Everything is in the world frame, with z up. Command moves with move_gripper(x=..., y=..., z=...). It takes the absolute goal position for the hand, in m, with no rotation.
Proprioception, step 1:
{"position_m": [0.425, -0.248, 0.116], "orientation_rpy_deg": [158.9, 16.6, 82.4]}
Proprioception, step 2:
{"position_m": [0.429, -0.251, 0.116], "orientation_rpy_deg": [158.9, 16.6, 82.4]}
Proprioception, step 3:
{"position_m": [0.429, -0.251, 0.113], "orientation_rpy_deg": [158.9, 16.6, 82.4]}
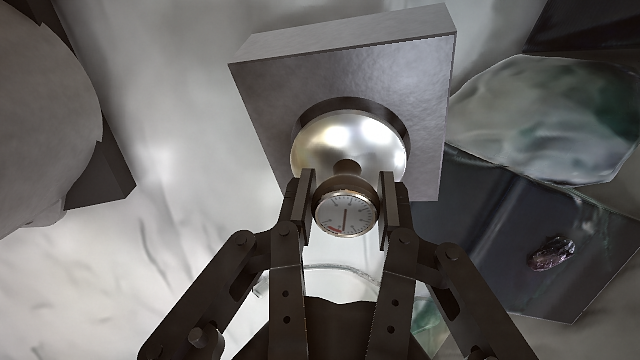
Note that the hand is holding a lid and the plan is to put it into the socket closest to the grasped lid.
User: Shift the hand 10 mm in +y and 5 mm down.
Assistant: move_gripper(x=0.429, y=-0.241, z=0.108)
